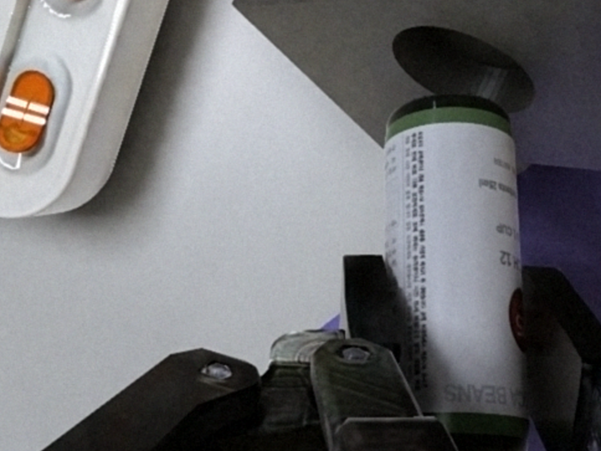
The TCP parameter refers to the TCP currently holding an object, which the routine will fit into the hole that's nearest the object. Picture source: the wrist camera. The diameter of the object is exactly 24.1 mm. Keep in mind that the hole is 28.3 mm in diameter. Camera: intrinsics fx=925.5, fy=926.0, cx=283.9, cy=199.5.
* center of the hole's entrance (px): (462, 72)
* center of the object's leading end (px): (447, 115)
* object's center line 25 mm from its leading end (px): (451, 241)
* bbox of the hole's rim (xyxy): [392, 26, 535, 113]
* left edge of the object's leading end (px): (388, 112)
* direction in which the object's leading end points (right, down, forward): [0.03, -0.94, 0.34]
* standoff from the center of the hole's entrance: 6.7 mm
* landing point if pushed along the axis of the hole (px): (461, 86)
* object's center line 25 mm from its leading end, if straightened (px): (394, 230)

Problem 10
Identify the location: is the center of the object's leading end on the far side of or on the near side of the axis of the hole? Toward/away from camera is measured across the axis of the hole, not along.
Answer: far side

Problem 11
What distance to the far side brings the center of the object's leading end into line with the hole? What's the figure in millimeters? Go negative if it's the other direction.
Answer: -5.6

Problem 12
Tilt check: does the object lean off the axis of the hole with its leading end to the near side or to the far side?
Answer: far side

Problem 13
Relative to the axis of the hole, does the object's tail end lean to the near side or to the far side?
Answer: near side

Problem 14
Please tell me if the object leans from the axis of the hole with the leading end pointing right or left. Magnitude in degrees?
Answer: 24 deg left

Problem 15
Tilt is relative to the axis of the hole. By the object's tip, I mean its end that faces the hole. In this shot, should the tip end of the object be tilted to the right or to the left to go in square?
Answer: It should be tilted to the right.
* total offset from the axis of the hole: 5.7 mm
